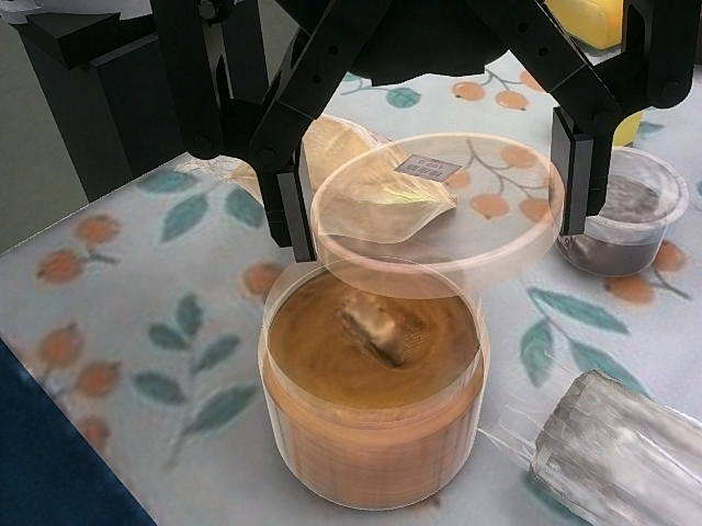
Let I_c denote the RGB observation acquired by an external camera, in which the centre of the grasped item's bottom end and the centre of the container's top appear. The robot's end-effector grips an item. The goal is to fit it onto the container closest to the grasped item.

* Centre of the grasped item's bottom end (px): [434, 217]
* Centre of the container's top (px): [372, 332]
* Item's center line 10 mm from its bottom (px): [431, 192]
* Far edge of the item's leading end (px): [435, 155]
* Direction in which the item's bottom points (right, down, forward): [0.17, 0.78, 0.60]
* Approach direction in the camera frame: [0.03, 0.67, 0.74]
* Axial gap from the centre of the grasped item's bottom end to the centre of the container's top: 34.9 mm
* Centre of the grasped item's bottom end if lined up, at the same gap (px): [371, 266]
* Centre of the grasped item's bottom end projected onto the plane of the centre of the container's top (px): [428, 285]
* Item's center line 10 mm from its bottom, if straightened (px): [436, 195]
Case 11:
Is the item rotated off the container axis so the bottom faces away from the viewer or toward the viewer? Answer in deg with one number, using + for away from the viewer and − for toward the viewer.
-9.4
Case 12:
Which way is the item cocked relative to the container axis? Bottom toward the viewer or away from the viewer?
Toward
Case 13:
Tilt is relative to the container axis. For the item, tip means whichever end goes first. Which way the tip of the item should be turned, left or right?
It should be turned to the left.
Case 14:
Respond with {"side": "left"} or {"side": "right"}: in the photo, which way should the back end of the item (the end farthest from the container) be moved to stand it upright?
{"side": "right"}
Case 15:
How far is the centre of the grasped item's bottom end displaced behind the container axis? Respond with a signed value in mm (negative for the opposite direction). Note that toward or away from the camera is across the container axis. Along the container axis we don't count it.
+22.8
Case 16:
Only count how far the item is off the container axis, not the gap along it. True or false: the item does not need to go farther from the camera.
True
